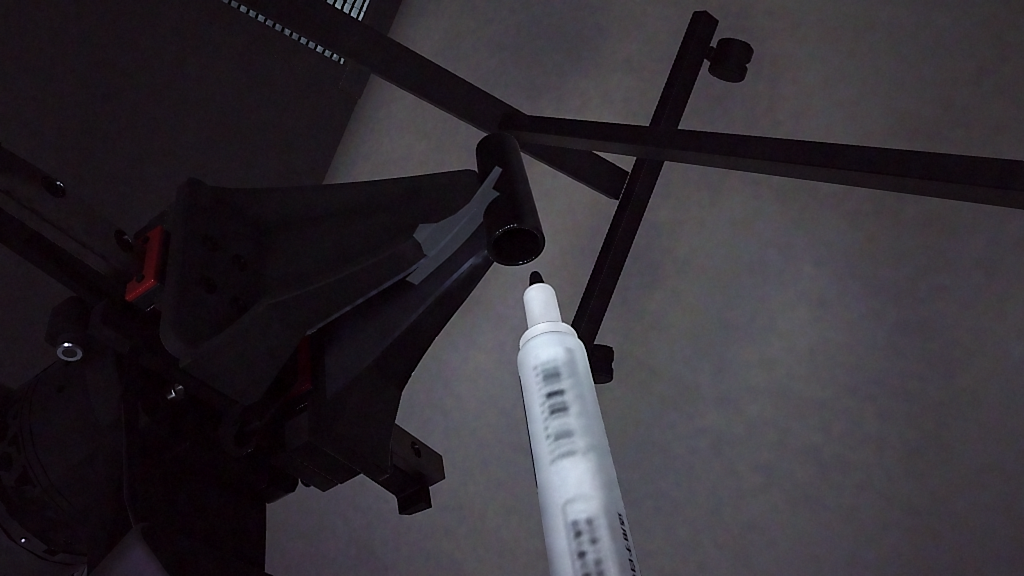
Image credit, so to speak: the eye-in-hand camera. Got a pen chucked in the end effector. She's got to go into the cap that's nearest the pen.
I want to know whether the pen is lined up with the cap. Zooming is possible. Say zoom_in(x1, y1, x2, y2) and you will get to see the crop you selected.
zoom_in(450, 180, 640, 370)
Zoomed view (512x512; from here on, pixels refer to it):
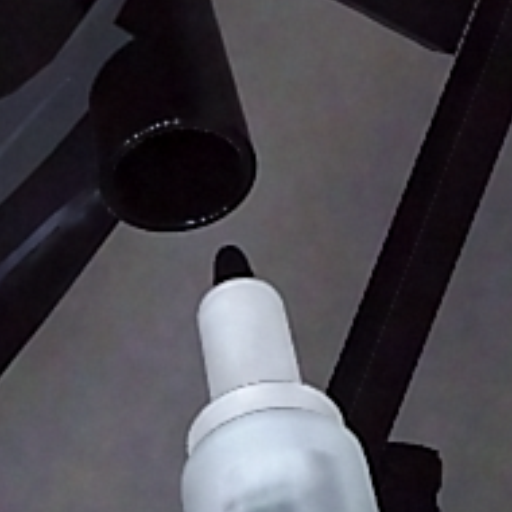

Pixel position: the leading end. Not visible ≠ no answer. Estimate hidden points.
[227, 249]

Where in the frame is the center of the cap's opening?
[178, 179]

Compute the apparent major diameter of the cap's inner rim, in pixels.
132 px

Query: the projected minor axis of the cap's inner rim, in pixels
91 px

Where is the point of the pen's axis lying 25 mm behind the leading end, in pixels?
[269, 456]

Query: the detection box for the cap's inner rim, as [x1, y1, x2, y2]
[113, 131, 243, 225]

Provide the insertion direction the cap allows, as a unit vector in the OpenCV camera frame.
[-0.14, -0.74, 0.66]

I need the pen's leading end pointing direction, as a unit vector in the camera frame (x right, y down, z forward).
[-0.12, -0.68, 0.73]

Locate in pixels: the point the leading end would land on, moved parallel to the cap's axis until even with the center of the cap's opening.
[214, 191]

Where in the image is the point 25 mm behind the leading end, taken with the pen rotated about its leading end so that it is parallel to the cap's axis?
[277, 474]

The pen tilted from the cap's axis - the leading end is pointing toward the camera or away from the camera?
Away

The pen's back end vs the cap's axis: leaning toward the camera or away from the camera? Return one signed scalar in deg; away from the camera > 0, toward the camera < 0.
-5.4

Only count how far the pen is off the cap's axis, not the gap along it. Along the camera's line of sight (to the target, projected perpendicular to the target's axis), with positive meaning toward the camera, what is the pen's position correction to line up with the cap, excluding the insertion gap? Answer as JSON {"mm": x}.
{"mm": 2.5}

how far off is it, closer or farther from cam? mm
farther, 2.5 mm
